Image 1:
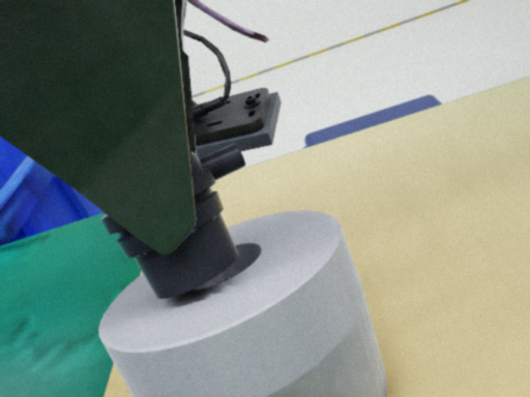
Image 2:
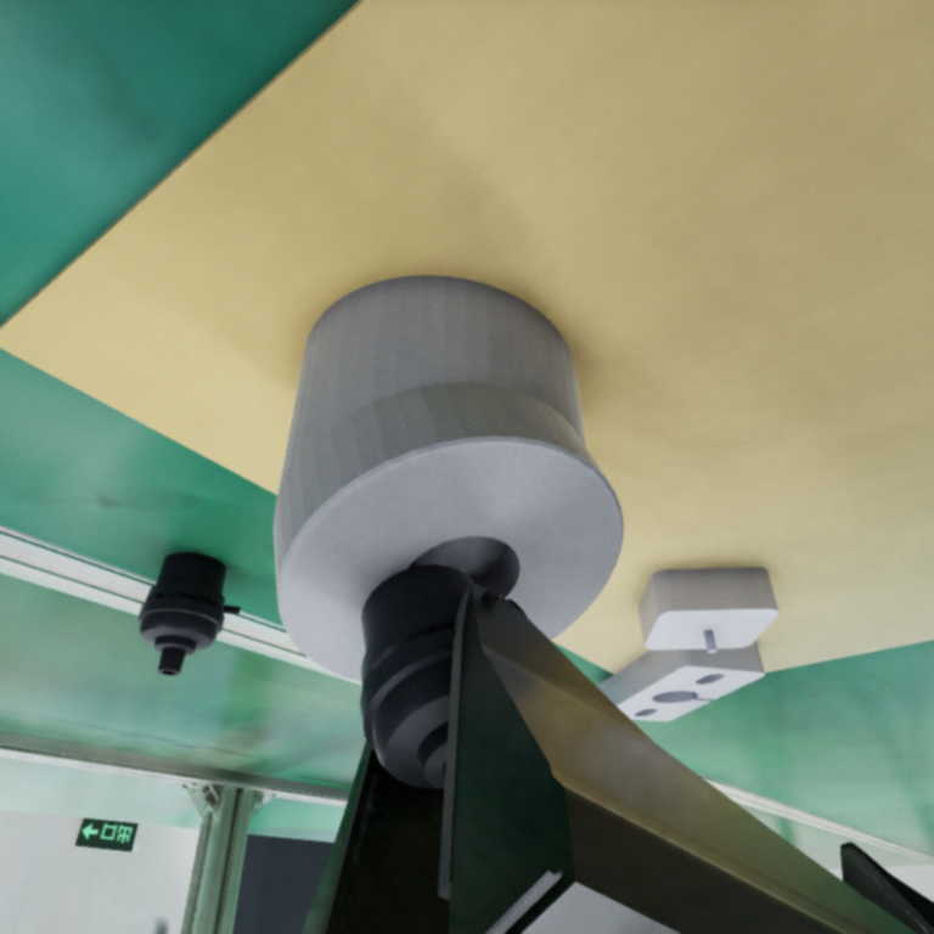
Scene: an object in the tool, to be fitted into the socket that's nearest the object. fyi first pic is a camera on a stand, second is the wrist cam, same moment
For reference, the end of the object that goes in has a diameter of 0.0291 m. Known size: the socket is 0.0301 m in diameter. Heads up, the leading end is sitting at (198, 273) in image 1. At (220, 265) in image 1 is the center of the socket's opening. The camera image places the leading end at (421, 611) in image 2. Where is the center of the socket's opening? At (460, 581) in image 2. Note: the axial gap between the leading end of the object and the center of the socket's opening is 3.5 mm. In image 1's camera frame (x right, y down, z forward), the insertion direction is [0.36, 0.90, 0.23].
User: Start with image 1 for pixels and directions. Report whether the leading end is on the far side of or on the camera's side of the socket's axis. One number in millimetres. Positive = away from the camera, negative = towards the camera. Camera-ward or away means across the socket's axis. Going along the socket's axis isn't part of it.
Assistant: -8.1
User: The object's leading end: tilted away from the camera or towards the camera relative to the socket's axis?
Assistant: Towards
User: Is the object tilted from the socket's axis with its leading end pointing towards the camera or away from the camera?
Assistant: Towards
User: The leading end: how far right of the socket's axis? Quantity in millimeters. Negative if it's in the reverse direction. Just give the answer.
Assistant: -7.5
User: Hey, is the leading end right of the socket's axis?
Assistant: No
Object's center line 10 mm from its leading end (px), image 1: (183, 245)
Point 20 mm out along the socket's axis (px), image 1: (196, 212)
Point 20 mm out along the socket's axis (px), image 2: (483, 649)
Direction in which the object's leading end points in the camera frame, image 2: [-0.27, -0.52, 0.81]
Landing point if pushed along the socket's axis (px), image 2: (418, 599)
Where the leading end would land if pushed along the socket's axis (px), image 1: (202, 282)
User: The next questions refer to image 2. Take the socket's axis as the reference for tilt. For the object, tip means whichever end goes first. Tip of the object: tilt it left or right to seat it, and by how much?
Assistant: Right by 2°
